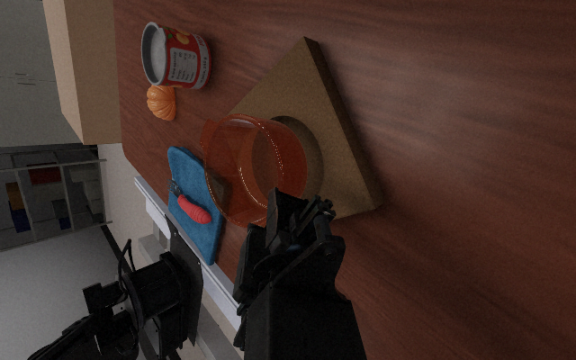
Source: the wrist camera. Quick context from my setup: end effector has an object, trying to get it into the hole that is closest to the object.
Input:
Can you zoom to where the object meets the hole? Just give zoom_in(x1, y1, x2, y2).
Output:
zoom_in(190, 90, 370, 270)
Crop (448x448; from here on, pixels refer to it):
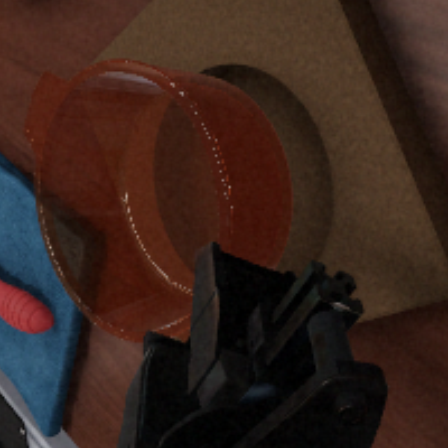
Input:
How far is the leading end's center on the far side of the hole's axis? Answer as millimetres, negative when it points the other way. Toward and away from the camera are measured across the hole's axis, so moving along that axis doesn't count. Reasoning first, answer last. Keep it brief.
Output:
Leading end at [199, 193], hole at [231, 187]
Gap along the axis ≈ 11.5 mm
Pushed straight in, it lands at [221, 188]
Its miss has a component of 10.2 px further from the camera
Scale that way ≈ 1.96 px/mm
Offset = 10.2 / 1.96 = 5.2 mm
Final answer: 5.2
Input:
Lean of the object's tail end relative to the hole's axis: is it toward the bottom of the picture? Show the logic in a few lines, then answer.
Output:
Leading end at [199, 193]
30 mm back along its center line: [136, 202]
If it were straight, that would be at [132, 206]
The difference has a component of 3.0 px toward the top of the picture
At about 3.15 px/mm, that's 3.0 / 3.15 = 1.0 mm
Its tail end leans asin(1.0 / 30) = 2° that way, so its leading end points toward the bottom of the picture
Final answer: no
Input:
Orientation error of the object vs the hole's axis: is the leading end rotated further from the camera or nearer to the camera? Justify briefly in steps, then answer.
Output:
Leading end at [199, 193]
30 mm back along its center line: [136, 202]
If it were straight, that would be at [132, 206]
The difference has a component of 4.6 px nearer to the camera
At about 1.93 px/mm, that's 4.6 / 1.93 = 2.4 mm
Its tail end leans asin(2.4 / 30) = 5° that way, so its leading end points further from the camera
Final answer: further
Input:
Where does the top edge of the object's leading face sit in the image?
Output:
[178, 80]
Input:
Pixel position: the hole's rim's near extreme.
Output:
[330, 167]
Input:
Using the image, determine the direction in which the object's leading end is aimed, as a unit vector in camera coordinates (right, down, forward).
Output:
[0.60, -0.14, 0.78]
